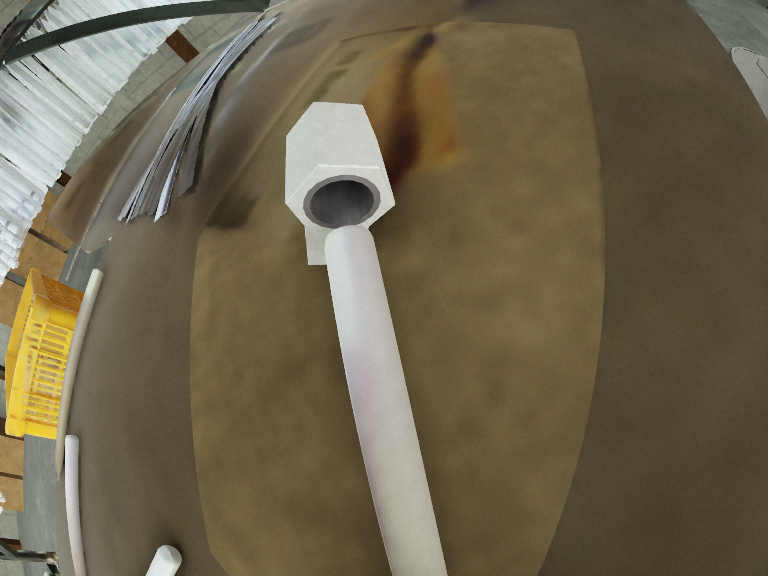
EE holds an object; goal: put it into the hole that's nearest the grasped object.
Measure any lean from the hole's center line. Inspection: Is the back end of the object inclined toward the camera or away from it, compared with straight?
The back end is inclined 5° away from the camera.
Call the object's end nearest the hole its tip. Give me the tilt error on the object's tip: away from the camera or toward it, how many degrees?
Toward the camera, 5°
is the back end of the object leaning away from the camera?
yes
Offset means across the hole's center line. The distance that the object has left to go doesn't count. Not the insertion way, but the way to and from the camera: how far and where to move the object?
1 mm farther from the camera
